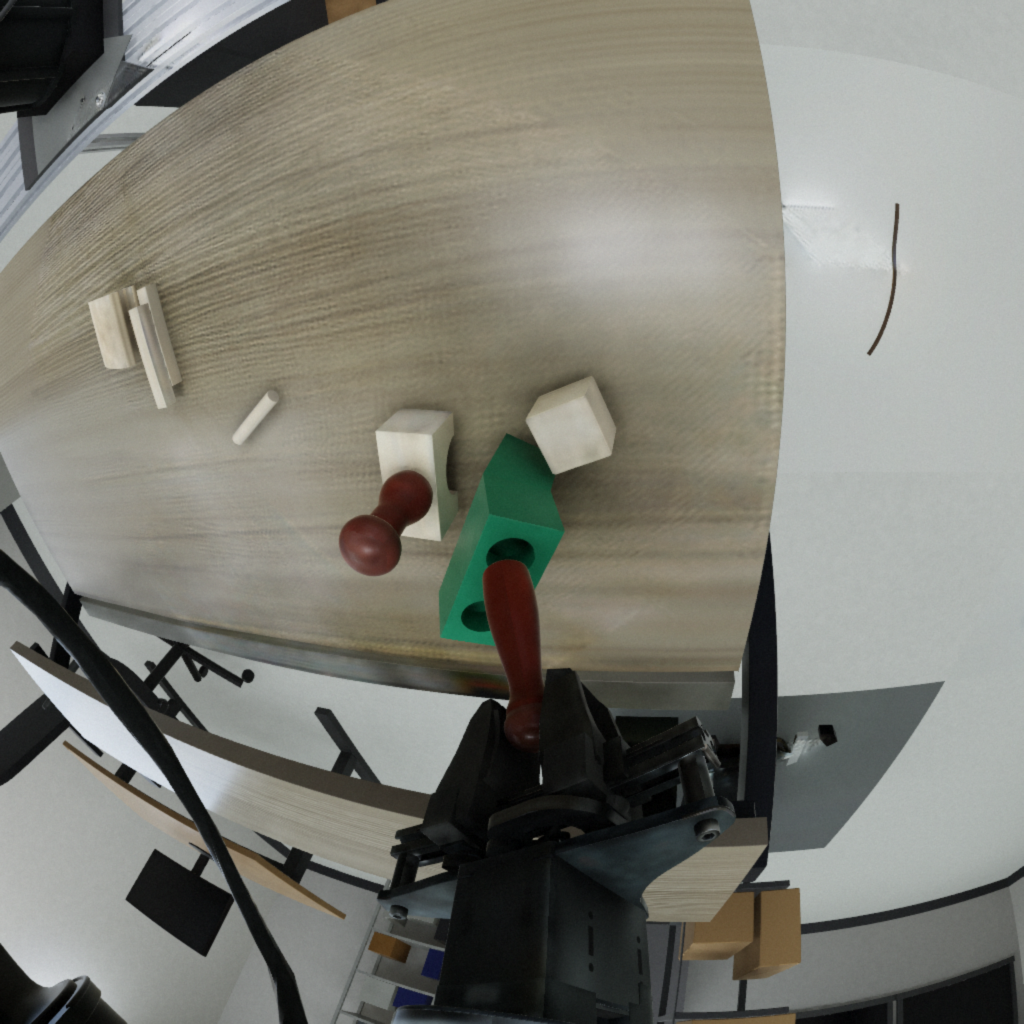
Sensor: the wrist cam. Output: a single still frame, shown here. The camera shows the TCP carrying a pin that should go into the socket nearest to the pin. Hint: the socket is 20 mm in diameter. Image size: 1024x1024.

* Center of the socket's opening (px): (510, 557)
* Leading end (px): (505, 574)
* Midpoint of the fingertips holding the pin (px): (538, 704)
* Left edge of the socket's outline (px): (486, 562)
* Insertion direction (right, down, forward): [-0.13, -0.57, 0.81]
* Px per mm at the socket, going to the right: 2.5
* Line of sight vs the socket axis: 40.5 degrees
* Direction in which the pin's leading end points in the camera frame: [-0.15, -0.66, 0.74]
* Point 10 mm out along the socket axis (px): (514, 574)
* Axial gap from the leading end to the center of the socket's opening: 11.6 mm
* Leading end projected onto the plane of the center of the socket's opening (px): (502, 555)
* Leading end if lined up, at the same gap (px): (514, 576)
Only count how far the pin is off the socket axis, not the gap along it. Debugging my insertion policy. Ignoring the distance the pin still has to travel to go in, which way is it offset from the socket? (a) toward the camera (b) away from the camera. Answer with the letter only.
a
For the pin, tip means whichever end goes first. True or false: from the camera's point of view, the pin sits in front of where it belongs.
True
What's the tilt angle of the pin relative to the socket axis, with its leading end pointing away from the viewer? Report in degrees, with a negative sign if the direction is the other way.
-7.1
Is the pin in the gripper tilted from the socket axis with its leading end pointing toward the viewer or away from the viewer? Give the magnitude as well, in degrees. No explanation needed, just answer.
Toward, 7.1 degrees
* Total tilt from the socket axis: 7.1 degrees
